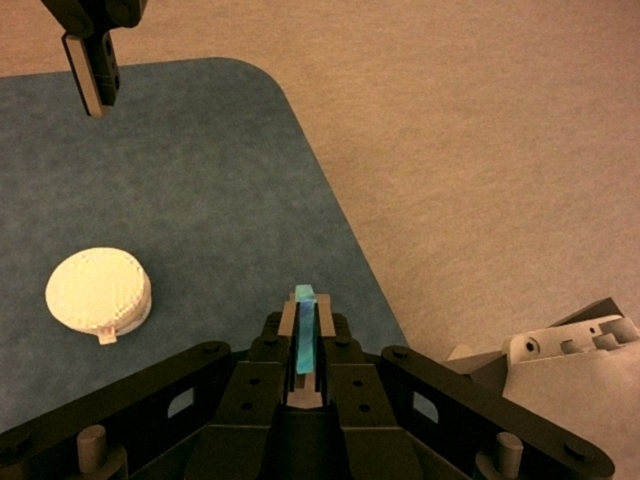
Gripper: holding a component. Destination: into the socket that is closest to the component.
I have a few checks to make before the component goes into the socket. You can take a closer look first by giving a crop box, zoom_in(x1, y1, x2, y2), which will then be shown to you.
zoom_in(230, 210, 440, 420)
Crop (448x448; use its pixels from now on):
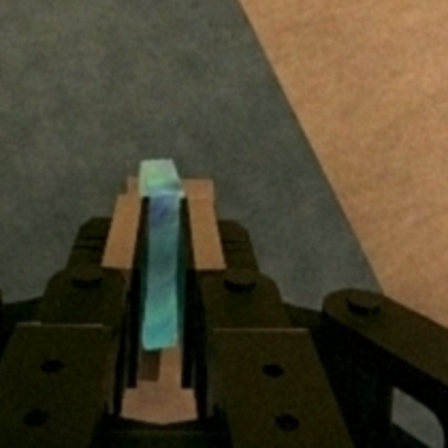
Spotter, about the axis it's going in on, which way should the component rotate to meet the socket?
Clockwise
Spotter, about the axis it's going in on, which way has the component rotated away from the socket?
Counterclockwise
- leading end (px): (154, 326)
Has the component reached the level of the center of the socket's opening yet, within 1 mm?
no
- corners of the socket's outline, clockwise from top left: (127, 330), (162, 332), (162, 381), (124, 380)
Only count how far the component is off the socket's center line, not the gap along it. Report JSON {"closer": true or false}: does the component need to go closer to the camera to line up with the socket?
{"closer": false}
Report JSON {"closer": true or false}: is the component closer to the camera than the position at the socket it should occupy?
{"closer": true}
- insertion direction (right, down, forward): [-0.08, 0.91, 0.40]
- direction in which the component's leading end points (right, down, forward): [-0.05, 0.92, 0.39]
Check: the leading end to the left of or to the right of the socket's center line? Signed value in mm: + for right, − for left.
2.0
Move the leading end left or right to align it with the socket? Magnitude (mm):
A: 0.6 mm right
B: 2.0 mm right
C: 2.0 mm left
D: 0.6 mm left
C
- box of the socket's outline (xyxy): [124, 330, 162, 381]
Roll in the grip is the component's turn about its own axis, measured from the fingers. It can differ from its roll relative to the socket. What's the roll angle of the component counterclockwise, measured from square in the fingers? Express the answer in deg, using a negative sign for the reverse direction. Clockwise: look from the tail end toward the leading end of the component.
11
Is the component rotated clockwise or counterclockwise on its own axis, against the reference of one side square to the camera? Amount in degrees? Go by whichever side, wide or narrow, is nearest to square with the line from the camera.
12 degrees counterclockwise
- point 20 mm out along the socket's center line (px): (149, 292)
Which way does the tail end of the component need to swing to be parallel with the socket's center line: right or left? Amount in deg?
1 degree right
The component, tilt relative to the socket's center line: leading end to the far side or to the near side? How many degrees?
1 degree to the near side
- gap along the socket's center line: 14.1 mm
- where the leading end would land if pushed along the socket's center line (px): (151, 370)
